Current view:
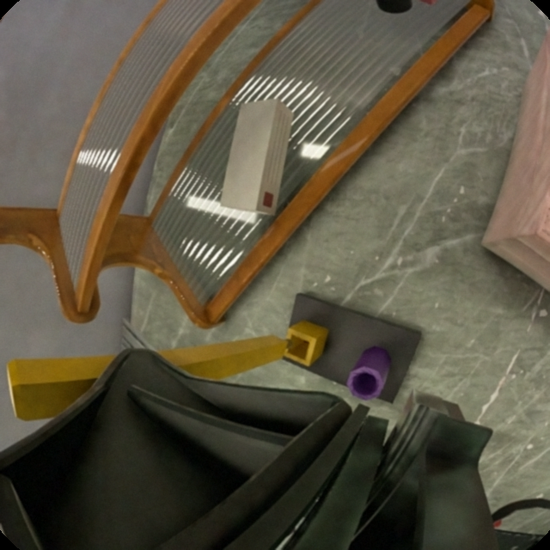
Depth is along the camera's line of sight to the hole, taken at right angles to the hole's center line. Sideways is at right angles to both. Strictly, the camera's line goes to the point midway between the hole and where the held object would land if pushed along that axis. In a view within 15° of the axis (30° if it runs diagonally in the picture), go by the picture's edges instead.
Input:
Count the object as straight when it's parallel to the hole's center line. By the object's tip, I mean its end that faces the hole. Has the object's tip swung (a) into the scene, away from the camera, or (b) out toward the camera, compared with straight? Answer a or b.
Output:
a

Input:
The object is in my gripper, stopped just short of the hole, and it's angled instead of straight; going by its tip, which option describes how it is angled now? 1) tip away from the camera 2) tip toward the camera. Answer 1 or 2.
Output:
1

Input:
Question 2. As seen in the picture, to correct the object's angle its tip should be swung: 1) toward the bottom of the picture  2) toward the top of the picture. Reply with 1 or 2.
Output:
2

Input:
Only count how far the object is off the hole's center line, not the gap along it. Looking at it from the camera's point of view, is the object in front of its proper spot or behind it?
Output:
behind

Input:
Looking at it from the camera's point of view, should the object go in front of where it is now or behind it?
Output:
front

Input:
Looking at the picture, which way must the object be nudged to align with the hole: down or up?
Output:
Down

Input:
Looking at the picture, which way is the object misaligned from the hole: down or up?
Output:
Up

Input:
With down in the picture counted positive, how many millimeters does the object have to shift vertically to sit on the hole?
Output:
7.0 mm
